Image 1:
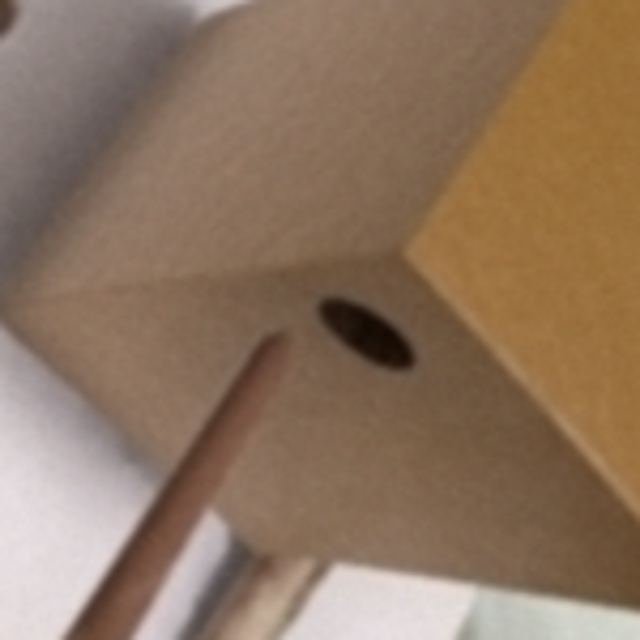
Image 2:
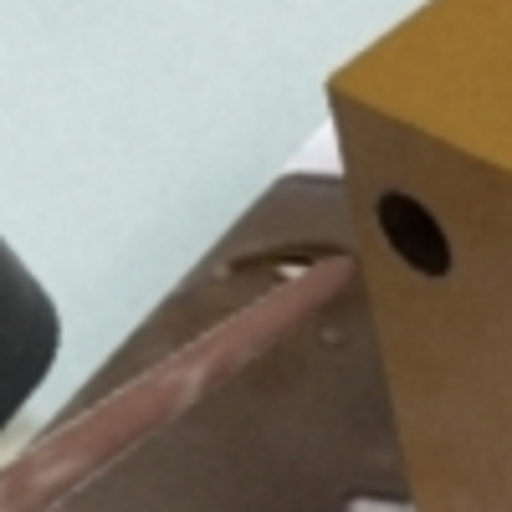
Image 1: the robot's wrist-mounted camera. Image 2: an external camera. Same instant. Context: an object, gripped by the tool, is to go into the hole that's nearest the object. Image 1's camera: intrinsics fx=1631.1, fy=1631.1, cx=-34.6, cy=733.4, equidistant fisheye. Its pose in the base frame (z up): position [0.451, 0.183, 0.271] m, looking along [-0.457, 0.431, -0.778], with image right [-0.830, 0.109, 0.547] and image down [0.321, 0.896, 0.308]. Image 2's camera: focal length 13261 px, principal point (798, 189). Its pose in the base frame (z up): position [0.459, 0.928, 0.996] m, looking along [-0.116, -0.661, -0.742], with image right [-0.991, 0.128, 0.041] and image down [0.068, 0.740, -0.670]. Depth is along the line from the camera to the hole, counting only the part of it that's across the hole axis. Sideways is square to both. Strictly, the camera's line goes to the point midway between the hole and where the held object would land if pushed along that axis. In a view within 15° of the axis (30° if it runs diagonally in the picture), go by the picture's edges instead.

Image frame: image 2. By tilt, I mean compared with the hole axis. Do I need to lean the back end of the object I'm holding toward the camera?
No.
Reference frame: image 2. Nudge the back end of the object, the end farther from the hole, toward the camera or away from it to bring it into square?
Away from it
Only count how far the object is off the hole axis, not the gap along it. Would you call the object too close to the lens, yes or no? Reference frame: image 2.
No
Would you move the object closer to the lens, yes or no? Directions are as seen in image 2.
Yes
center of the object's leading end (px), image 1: (283, 335)
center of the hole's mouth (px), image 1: (366, 334)
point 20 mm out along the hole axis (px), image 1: (223, 549)
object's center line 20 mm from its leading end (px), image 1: (148, 556)
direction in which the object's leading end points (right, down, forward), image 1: [0.53, -0.84, 0.13]
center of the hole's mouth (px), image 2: (413, 233)
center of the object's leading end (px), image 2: (349, 263)
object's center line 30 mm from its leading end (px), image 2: (92, 441)
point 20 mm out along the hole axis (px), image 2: (243, 364)
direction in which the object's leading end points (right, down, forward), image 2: [0.67, -0.48, 0.57]
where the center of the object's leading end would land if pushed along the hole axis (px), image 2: (381, 239)
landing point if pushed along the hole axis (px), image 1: (309, 297)
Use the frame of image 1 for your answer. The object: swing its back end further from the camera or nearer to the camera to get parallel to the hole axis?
further
